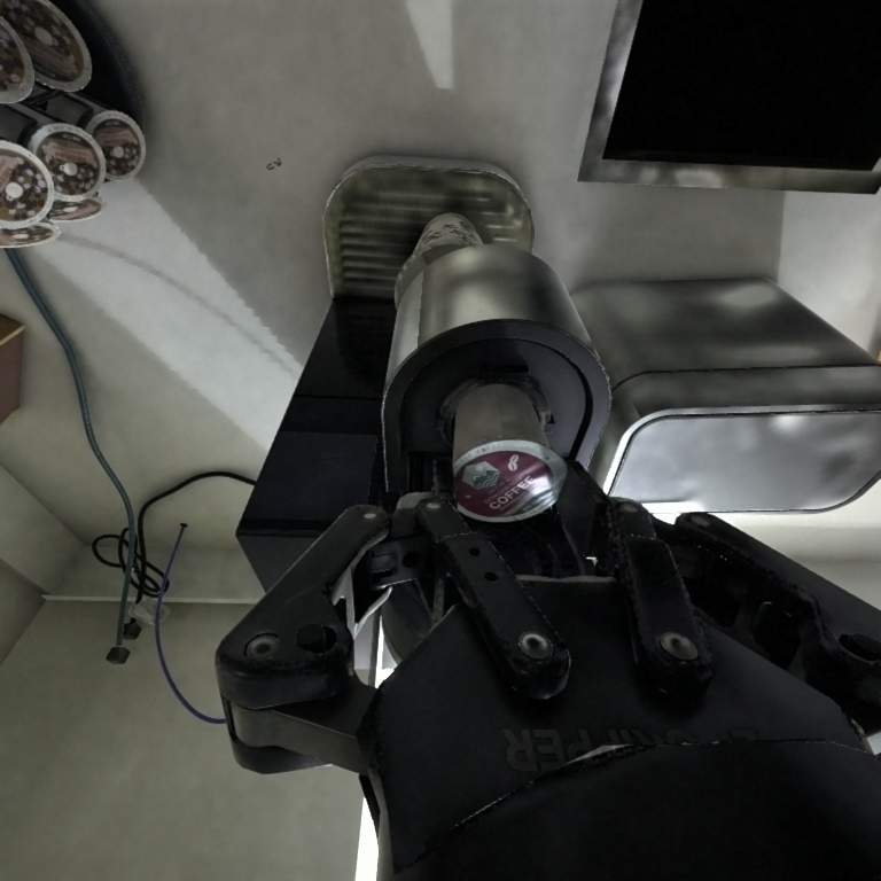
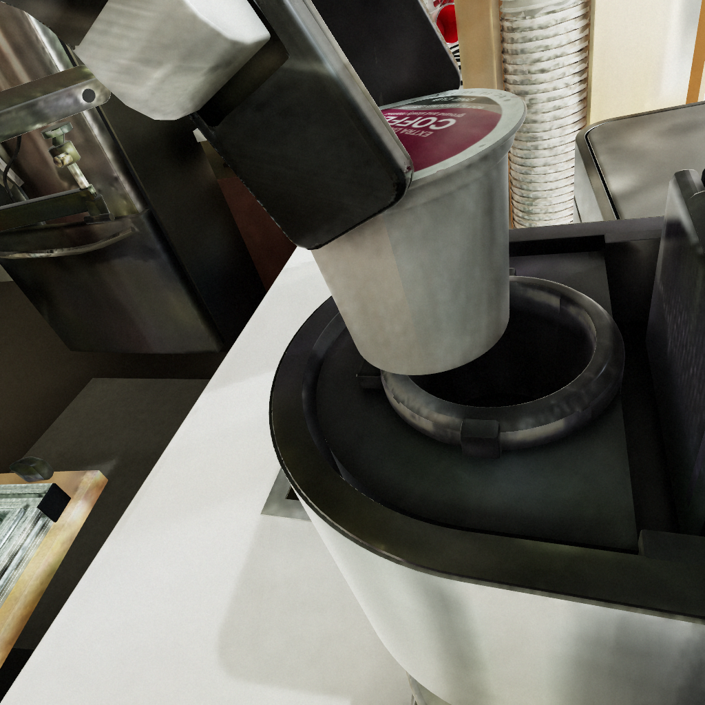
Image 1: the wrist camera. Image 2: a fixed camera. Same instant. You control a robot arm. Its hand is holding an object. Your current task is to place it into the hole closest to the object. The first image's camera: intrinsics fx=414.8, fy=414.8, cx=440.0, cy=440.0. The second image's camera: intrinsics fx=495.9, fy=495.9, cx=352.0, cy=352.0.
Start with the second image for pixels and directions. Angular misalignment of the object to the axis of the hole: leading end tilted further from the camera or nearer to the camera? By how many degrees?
nearer, 1.0°
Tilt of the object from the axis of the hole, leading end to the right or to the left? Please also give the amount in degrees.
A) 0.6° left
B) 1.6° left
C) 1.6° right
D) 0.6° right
C
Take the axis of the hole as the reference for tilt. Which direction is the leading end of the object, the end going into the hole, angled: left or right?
right
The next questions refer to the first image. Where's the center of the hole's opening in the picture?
(495, 427)
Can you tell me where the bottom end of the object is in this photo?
(494, 415)
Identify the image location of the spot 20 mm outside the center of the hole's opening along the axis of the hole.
(498, 455)
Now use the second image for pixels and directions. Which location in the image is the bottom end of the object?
(429, 323)
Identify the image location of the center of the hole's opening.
(491, 335)
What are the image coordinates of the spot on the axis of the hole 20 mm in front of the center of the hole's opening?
(484, 266)
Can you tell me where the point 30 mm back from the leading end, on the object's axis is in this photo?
(402, 209)
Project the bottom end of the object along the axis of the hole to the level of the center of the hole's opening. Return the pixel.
(433, 344)
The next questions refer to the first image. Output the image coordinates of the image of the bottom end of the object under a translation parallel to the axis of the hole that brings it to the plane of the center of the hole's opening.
(492, 406)
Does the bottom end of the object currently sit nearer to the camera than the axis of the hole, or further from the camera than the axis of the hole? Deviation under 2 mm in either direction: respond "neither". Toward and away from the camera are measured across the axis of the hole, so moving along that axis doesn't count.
nearer
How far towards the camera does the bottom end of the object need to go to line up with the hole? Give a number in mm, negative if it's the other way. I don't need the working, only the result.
-14.1
